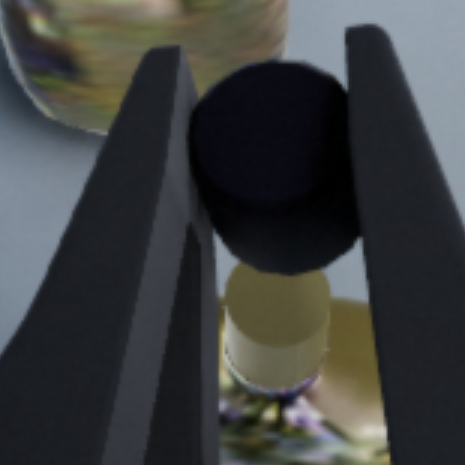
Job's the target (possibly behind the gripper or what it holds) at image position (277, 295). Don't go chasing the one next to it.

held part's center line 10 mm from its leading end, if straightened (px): [294, 145]
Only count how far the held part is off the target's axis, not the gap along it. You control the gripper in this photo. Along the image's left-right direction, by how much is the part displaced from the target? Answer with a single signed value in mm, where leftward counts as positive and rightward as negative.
-0.9 mm
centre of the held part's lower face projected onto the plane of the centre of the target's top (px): [284, 327]
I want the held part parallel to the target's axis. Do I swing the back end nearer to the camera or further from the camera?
further
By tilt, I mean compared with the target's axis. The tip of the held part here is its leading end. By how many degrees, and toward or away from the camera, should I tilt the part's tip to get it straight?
3 degrees, toward the camera.
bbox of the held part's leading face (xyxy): [209, 124, 374, 278]
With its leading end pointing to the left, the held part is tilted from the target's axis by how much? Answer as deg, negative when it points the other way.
-8
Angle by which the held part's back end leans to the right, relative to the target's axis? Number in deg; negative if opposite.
-8
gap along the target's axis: 29.5 mm
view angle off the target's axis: 24 degrees
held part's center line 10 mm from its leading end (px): [277, 150]
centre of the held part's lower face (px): [291, 199]
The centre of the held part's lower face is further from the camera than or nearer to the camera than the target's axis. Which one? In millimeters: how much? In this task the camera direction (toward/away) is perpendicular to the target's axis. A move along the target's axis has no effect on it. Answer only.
nearer, 3.6 mm
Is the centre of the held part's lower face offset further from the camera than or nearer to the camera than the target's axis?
nearer
